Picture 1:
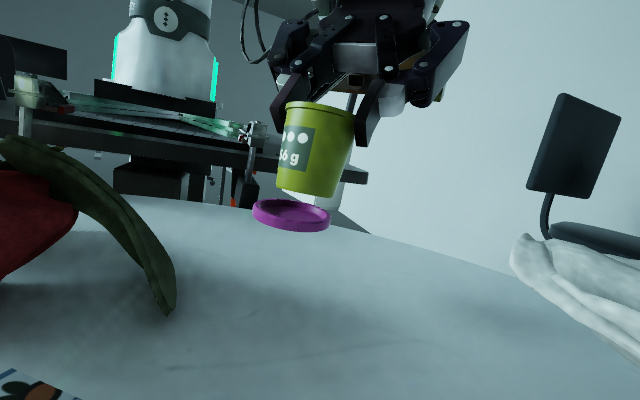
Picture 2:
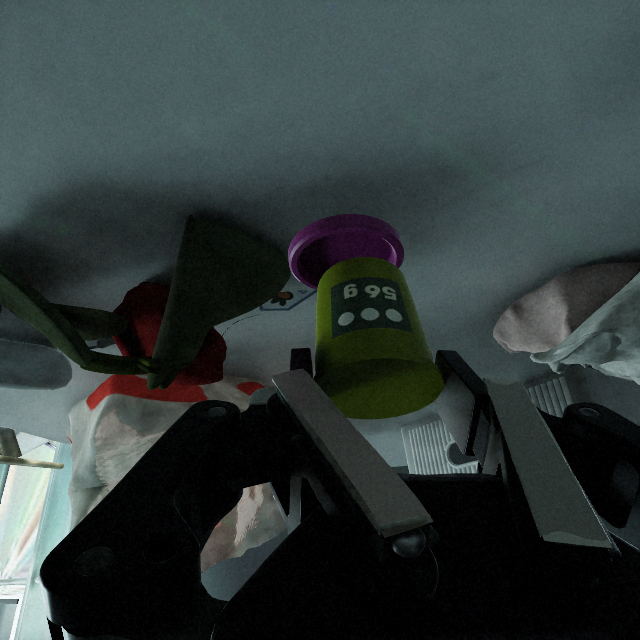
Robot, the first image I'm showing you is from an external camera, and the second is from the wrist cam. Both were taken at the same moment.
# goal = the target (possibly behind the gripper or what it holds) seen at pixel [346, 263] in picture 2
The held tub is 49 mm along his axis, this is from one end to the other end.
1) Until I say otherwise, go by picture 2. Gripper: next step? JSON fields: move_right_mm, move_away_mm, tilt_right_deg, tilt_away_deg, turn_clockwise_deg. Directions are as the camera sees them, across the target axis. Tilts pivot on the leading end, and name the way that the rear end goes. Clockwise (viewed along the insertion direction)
{"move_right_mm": -5.3, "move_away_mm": 0.1, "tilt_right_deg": 0, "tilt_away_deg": 8, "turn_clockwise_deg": 0}
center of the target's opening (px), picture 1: [293, 208]
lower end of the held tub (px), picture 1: [304, 192]
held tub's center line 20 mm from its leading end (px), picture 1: [311, 160]
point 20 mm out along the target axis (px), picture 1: [298, 178]
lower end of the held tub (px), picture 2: [361, 286]
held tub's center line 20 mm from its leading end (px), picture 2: [365, 325]
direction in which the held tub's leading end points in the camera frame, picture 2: [-0.02, -0.81, 0.59]
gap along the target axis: 12 mm
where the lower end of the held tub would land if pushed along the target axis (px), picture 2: [358, 262]
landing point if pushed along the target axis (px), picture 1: [301, 210]
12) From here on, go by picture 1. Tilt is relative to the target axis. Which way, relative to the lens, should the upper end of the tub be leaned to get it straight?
Toward the lens
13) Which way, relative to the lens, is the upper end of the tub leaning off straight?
Away from the lens
